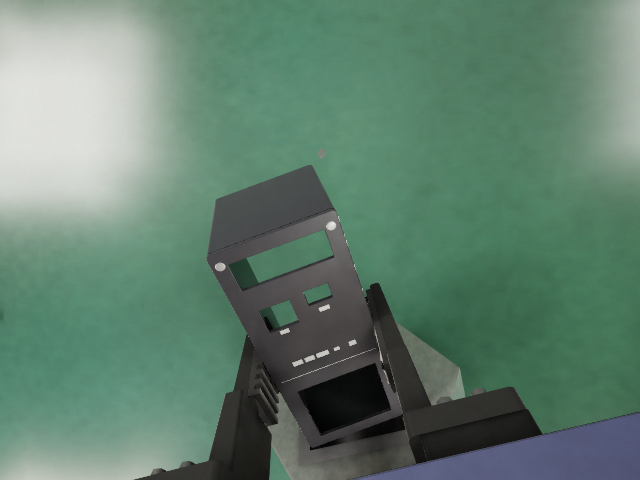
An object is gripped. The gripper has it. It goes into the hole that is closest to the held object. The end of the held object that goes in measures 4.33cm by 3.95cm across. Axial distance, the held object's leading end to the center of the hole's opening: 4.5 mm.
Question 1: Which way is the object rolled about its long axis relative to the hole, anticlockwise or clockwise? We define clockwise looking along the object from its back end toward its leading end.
anticlockwise
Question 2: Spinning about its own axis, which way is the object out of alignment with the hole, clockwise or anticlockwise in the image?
It's out anticlockwise.
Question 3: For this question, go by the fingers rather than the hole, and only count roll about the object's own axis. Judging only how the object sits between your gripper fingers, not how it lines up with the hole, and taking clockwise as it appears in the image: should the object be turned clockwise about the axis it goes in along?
Yes
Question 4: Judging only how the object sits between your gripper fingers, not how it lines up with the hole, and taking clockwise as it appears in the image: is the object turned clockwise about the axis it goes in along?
No
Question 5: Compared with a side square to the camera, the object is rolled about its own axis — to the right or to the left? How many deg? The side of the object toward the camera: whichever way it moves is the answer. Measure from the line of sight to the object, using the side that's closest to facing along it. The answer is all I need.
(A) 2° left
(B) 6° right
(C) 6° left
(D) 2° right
C
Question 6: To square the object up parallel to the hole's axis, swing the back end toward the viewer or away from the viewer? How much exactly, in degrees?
toward, 1°
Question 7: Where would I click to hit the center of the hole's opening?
[353, 391]
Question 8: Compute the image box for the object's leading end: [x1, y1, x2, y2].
[297, 340, 403, 448]
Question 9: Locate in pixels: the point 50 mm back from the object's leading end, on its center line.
[310, 307]
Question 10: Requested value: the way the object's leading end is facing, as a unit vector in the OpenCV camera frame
[0.30, 0.82, 0.49]
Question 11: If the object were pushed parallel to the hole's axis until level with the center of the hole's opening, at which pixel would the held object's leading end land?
[347, 395]
